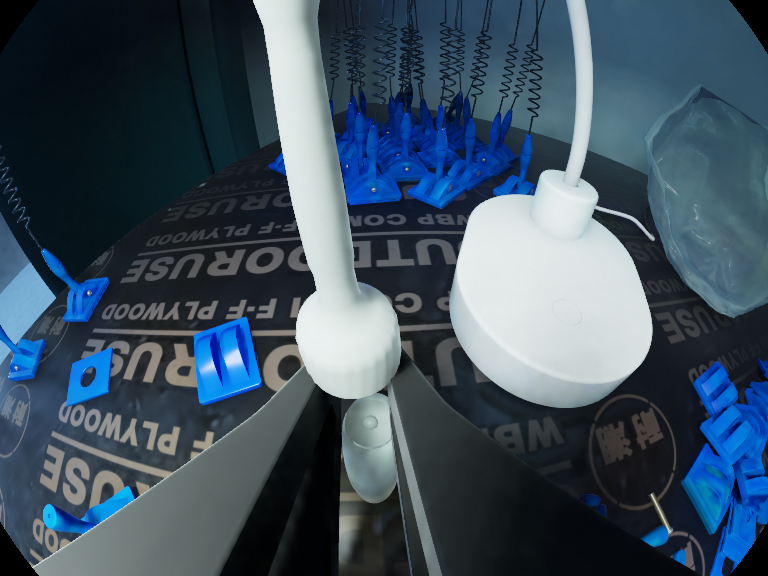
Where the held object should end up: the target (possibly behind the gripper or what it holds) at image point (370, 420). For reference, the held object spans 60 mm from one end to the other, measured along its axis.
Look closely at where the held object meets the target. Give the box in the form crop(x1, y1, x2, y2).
crop(180, 190, 450, 460)
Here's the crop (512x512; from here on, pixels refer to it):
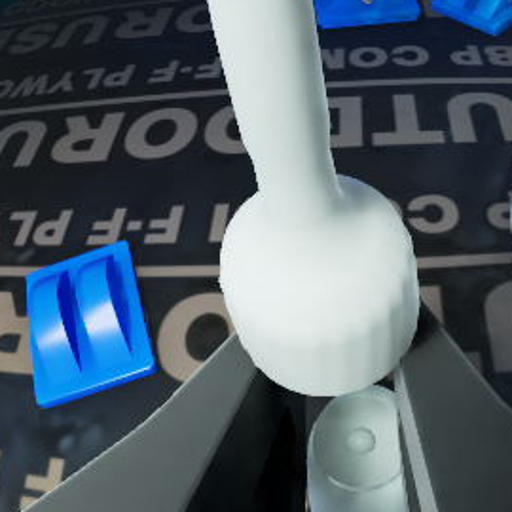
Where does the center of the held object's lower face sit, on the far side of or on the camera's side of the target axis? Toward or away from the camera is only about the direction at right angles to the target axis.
Far side
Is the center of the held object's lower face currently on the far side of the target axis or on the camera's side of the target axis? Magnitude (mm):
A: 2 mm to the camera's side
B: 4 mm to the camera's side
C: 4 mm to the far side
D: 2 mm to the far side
C
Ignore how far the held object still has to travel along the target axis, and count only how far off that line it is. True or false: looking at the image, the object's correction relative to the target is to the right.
True
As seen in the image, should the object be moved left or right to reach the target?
Right
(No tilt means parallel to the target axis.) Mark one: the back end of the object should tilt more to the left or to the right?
right
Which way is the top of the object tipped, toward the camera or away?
toward
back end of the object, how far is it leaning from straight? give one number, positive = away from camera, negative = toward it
-5°
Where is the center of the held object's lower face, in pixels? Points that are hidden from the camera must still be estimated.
[328, 312]
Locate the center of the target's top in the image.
[361, 437]
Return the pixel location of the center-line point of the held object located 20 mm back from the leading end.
[298, 186]
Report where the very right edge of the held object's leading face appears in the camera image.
[417, 298]
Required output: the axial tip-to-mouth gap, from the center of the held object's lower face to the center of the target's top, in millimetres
26
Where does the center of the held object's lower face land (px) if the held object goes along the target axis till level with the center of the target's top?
[344, 410]
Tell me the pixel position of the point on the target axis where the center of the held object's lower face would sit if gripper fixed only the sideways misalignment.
[349, 346]
